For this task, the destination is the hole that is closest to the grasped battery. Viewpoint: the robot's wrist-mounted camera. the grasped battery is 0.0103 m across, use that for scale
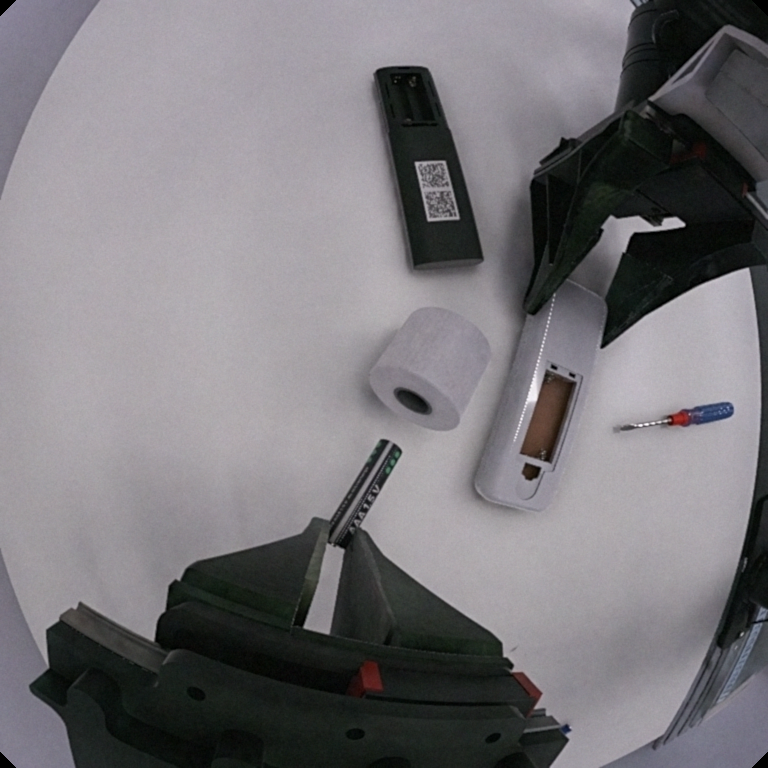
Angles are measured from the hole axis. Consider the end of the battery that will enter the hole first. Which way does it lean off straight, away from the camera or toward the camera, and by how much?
Away from the camera, 3°

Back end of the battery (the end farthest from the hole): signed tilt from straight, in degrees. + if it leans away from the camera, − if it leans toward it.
-3°

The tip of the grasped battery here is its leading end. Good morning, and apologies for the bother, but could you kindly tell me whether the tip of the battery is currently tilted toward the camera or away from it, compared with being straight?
Away

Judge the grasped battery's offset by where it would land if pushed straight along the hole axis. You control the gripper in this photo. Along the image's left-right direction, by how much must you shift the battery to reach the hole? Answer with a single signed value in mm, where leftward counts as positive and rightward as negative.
+1.9 mm

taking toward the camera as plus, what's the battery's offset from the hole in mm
-5.3 mm

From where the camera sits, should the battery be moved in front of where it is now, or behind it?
in front

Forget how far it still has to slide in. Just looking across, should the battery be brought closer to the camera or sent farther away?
closer
